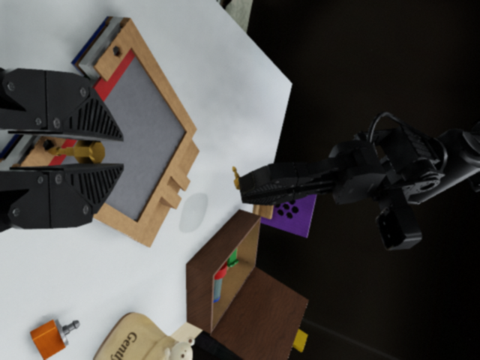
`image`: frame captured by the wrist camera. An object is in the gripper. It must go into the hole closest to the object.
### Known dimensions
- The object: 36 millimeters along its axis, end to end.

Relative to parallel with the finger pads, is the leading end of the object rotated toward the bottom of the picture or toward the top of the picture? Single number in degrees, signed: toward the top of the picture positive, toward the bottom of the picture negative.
0

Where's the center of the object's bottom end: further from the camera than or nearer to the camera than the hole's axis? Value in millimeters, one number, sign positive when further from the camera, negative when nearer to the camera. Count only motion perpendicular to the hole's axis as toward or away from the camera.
-0.7

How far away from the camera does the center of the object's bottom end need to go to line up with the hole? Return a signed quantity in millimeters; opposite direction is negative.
0.7

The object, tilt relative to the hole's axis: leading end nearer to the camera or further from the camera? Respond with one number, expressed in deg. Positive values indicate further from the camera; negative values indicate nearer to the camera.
-10

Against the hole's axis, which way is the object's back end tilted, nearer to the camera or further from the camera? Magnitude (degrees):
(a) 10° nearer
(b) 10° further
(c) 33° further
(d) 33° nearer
b
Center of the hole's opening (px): [49, 145]
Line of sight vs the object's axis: 48°
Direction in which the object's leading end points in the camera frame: [-0.98, -0.03, 0.17]
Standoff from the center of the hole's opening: 2.4 mm
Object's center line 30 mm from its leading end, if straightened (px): [81, 161]
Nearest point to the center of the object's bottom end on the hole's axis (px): [52, 146]
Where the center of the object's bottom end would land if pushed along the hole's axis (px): [46, 150]
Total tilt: 17°
